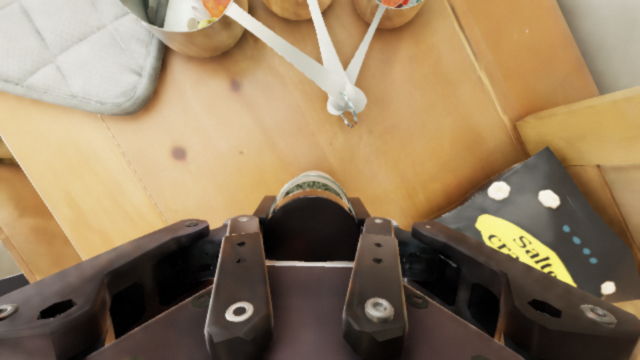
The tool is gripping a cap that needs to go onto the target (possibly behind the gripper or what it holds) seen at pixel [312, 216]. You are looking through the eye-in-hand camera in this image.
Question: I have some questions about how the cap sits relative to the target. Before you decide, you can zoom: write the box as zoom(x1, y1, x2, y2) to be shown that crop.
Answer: zoom(230, 120, 400, 290)
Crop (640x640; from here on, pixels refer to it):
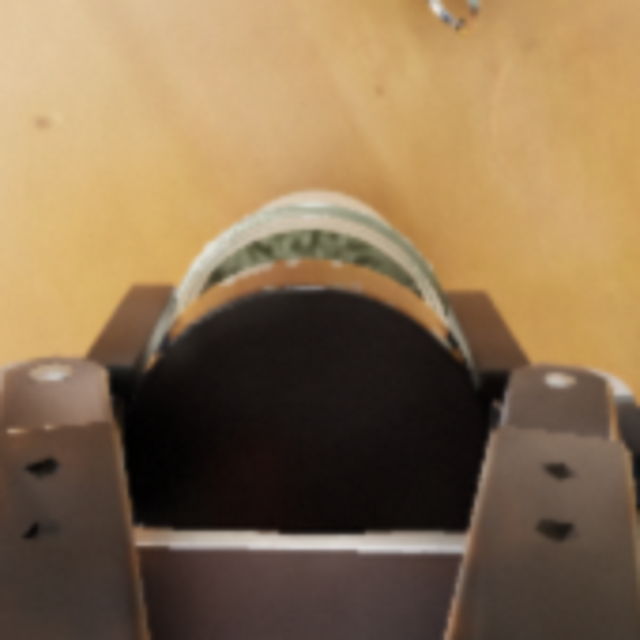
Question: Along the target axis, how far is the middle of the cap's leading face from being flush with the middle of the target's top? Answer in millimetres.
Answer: Hard to tell from nearly end-on: about 0 to 8 mm. A look from the side would settle it.
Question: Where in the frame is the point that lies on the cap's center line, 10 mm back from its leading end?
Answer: [307, 455]
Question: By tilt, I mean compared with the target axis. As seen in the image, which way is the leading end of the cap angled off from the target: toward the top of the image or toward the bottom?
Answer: top
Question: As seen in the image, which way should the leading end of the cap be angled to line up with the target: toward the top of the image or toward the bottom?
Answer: bottom
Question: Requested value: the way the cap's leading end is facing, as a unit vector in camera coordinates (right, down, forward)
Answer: [0.00, -0.23, 0.97]
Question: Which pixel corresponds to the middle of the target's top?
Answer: [309, 364]
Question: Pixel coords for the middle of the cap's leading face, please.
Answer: [309, 420]
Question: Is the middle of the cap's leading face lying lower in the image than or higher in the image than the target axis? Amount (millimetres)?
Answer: 6 mm lower
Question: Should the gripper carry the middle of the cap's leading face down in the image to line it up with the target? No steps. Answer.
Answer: no
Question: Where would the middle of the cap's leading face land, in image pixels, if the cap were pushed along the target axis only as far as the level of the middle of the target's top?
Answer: [310, 409]
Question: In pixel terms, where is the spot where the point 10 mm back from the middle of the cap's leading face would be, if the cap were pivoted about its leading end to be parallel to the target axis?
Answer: [308, 443]
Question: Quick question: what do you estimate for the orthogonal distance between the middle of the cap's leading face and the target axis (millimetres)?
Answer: 6
